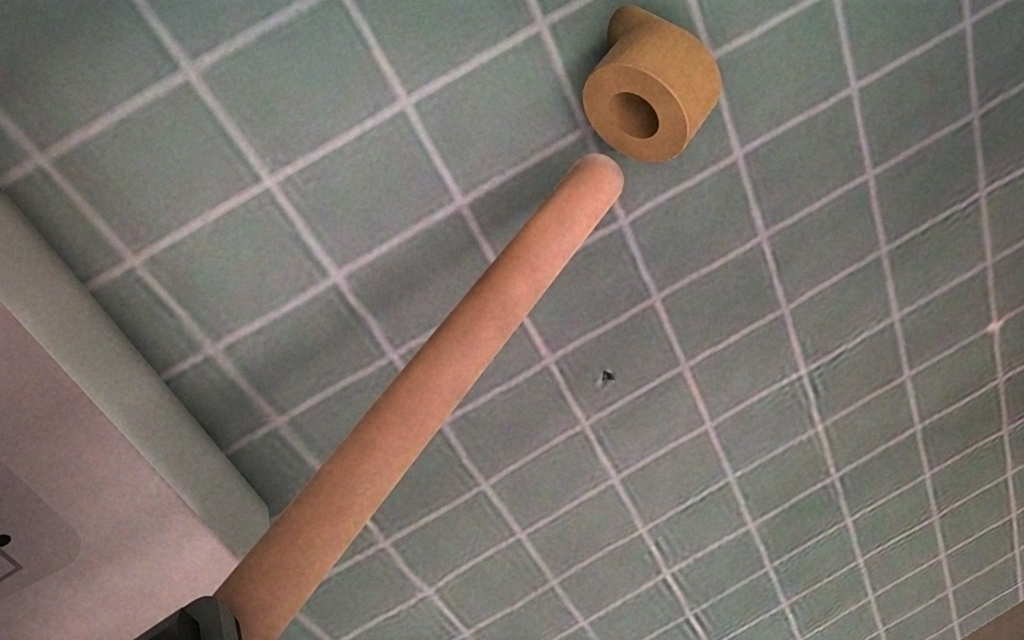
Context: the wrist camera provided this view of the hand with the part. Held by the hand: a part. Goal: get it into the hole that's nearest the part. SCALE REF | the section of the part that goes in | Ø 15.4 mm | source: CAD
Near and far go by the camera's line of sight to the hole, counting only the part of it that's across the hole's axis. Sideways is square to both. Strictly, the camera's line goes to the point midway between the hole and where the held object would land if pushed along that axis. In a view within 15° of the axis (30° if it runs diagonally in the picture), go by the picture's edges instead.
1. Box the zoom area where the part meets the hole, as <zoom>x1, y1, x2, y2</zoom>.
<zoom>470, 60, 720, 310</zoom>
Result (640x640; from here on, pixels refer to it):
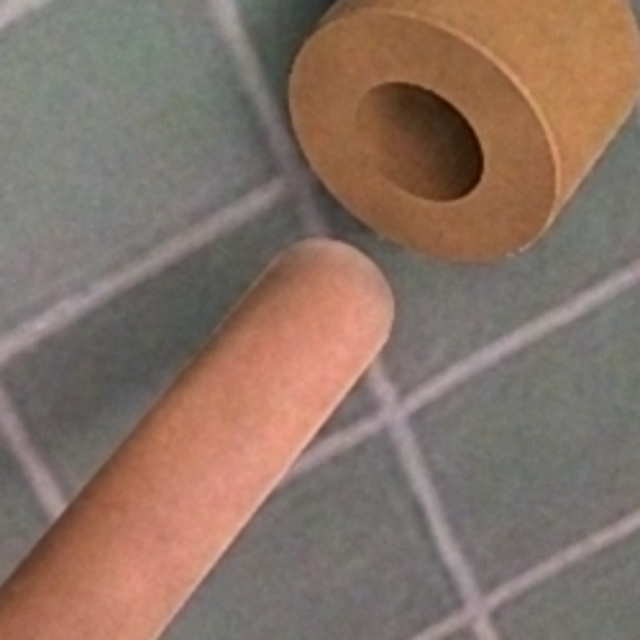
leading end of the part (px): (345, 281)
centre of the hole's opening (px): (418, 143)
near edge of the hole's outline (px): (449, 102)
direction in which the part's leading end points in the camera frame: [0.52, -0.67, 0.52]
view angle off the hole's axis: 49°
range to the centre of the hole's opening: 25.2 cm
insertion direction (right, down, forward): [0.54, -0.72, 0.44]
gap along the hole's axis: 0.0151 m
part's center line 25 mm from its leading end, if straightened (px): (228, 431)
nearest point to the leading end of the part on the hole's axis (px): (351, 228)
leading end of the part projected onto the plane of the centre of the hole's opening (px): (410, 196)
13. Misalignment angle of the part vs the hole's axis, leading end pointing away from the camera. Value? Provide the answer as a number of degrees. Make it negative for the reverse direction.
+5
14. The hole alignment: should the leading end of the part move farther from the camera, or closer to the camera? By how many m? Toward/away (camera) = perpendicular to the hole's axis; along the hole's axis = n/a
0.0079 m closer
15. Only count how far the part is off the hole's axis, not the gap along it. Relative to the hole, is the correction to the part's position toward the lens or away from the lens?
Toward the lens
